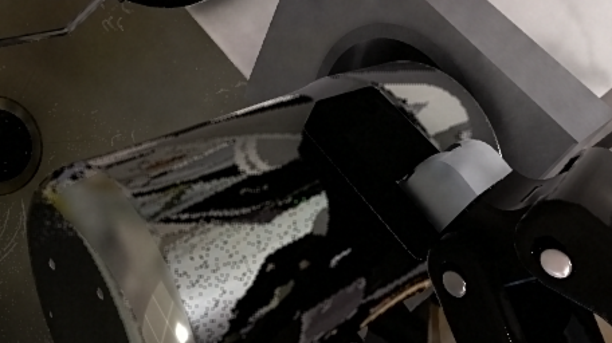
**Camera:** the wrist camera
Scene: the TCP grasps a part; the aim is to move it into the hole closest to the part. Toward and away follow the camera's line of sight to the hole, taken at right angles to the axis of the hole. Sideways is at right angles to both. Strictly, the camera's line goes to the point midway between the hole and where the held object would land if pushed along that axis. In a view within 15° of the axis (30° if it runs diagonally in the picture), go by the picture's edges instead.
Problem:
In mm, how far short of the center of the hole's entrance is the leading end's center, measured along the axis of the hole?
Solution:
5.8 mm
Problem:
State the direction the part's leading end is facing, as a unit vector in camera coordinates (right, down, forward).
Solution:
[0.59, -0.20, 0.78]
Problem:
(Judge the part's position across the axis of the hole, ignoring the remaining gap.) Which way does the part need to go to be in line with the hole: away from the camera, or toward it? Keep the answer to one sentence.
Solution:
It needs to go away from the camera.
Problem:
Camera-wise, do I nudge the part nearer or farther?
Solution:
farther
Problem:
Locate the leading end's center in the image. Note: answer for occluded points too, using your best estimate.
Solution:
(412, 160)
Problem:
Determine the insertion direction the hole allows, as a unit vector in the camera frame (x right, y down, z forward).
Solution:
[0.61, -0.19, 0.77]
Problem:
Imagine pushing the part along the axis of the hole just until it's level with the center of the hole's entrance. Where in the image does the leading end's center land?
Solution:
(422, 156)
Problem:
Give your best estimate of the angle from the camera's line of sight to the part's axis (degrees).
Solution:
41°
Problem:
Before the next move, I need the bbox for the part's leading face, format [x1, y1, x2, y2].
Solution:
[339, 60, 505, 256]
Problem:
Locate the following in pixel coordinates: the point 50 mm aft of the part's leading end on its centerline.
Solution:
(295, 219)
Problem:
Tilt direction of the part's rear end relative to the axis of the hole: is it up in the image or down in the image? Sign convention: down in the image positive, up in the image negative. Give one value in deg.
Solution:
1
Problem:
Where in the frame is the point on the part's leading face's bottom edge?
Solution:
(452, 255)
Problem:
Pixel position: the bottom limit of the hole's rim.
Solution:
(424, 229)
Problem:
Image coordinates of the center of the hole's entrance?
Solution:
(386, 136)
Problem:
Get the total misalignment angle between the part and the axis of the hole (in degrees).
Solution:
1°
